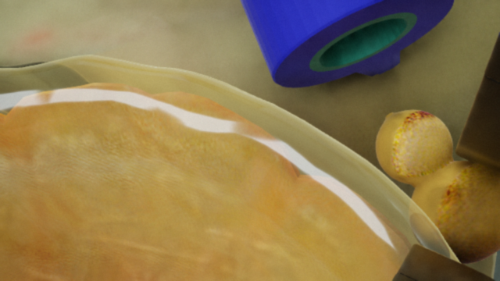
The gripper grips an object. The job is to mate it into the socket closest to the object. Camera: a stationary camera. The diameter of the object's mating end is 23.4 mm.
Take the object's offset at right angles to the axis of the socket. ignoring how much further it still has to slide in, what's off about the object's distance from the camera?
it's too close
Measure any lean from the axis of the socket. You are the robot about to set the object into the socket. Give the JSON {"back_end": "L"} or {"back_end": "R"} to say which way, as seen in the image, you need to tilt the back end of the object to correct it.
{"back_end": "L"}
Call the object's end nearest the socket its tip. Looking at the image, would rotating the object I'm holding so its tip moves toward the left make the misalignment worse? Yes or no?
Yes
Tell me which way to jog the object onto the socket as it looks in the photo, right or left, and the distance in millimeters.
Right, 1.3 millimeters
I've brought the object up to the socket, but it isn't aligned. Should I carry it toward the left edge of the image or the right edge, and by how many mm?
The right edge, 1.3 mm
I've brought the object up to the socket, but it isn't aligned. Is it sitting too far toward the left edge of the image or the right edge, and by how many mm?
The left edge, 1.3 mm
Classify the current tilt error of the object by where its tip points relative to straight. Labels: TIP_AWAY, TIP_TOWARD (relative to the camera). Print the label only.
TIP_AWAY
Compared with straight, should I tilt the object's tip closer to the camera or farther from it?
Closer to the camera.
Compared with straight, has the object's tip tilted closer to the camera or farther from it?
Farther from the camera.
